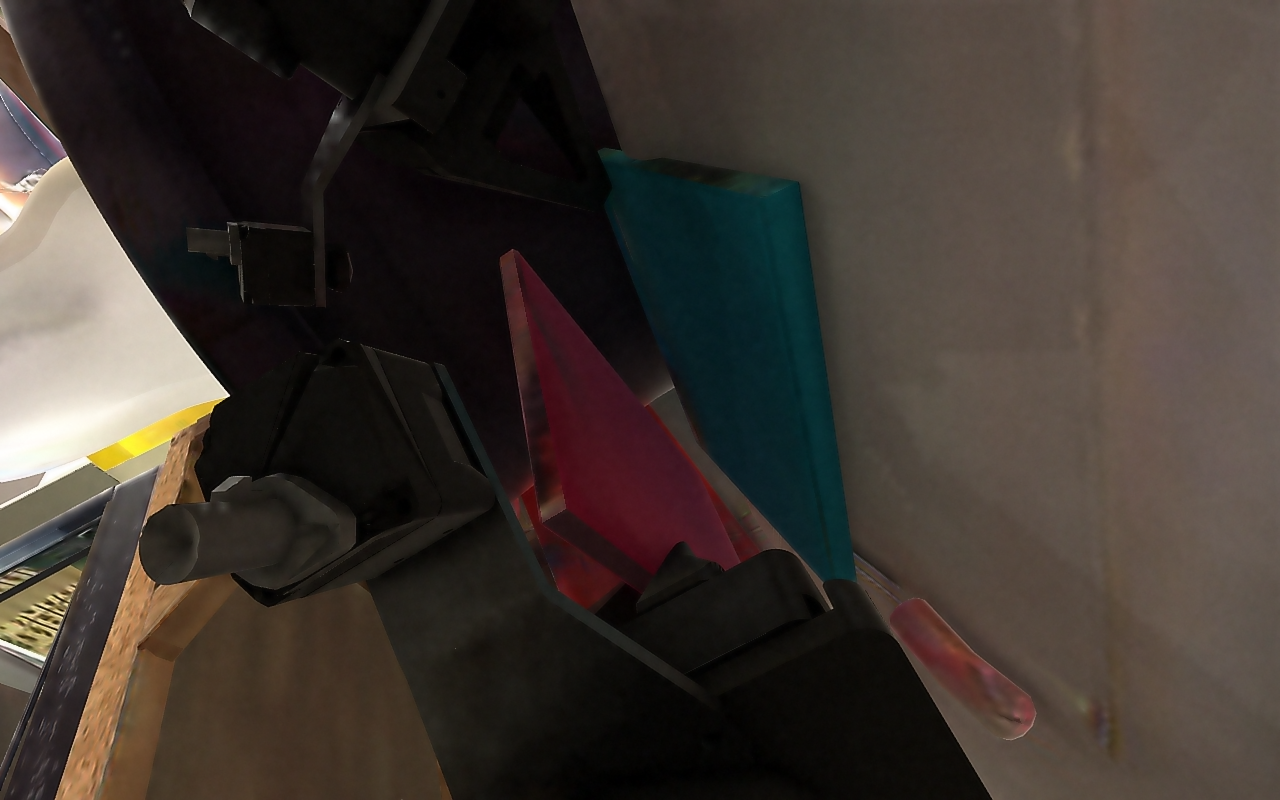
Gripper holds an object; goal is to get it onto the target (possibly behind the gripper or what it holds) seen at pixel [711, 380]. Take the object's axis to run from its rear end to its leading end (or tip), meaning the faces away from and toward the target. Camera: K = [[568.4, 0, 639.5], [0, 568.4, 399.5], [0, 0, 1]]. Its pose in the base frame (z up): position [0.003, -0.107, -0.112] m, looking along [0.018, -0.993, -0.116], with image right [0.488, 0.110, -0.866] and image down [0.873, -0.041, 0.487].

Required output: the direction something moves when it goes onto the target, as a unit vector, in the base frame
[0.00, 0.00, -1.00]
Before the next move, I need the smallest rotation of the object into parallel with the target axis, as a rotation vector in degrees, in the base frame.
[-14, -2, 0]
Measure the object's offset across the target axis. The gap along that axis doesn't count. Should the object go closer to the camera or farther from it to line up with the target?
Farther
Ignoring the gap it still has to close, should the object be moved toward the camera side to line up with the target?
No
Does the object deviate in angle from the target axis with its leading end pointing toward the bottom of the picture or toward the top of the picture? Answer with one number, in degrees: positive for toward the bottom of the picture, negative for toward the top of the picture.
-1.0
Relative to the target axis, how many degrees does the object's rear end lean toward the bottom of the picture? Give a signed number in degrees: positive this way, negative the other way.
1.0
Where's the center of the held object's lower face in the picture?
(668, 481)
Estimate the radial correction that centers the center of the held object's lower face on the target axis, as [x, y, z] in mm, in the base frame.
[-29.1, -12.5, 0.0]
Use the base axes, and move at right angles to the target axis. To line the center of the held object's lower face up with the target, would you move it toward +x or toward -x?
-x
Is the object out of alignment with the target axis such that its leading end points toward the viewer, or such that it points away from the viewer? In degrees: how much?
Toward, 14.1°
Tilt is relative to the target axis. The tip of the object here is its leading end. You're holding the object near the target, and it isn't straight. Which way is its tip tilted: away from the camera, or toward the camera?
toward
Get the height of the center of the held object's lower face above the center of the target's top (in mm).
43.4 mm
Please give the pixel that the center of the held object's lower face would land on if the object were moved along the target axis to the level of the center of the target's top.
(748, 433)
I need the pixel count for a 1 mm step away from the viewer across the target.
0.5
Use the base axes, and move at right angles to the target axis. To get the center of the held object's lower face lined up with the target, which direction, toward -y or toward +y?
-y
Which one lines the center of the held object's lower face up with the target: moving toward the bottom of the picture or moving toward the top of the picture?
Up
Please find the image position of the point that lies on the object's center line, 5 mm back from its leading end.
(658, 486)
